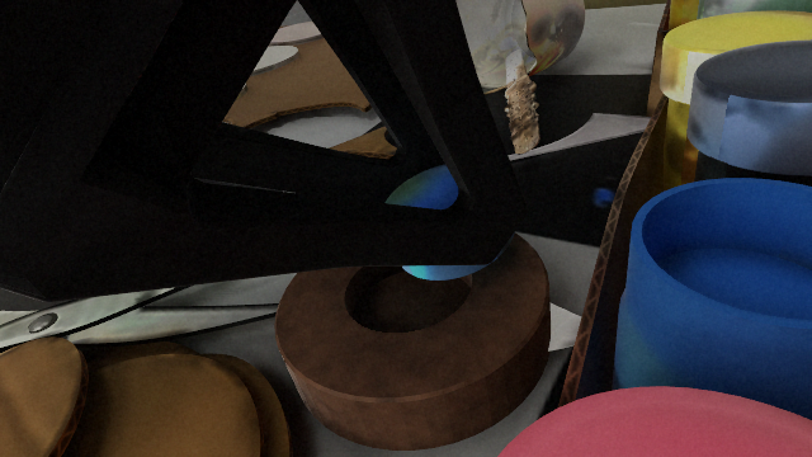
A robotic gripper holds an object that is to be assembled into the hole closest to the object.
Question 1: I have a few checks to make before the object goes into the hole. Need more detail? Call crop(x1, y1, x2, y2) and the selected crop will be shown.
crop(240, 37, 660, 457)
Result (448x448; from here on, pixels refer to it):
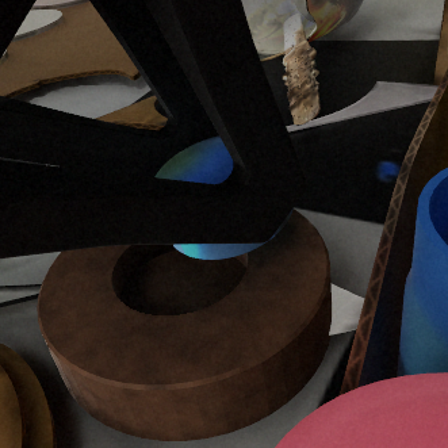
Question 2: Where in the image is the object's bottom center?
(229, 213)
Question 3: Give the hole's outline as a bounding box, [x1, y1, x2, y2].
[111, 223, 247, 315]
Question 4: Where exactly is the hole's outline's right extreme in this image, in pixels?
(246, 251)
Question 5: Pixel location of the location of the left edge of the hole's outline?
(111, 278)
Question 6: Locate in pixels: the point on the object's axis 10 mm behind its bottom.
(215, 178)
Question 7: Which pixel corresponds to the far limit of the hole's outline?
(174, 225)
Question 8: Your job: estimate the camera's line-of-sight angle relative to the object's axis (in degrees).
53°
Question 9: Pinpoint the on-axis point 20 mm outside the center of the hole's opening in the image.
(159, 185)
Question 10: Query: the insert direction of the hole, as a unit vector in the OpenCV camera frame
[0.19, 0.82, 0.54]
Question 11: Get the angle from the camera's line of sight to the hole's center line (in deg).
51°
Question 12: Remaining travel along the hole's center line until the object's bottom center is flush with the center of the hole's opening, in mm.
4.6 mm
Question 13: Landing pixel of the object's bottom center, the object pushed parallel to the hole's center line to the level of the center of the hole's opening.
(232, 230)
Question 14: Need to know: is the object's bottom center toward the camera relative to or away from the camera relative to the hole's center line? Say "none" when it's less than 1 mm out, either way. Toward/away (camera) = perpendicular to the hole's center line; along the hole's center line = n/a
Away
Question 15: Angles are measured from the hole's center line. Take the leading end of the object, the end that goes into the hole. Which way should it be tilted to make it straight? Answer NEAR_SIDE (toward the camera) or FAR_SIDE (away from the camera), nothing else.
NEAR_SIDE
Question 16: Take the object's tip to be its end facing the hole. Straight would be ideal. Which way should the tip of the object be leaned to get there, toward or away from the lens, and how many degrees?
Toward the lens, 3°
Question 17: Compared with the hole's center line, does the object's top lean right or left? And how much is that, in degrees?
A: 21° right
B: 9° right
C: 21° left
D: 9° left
D
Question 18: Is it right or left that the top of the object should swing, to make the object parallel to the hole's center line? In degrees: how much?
Right, 9°
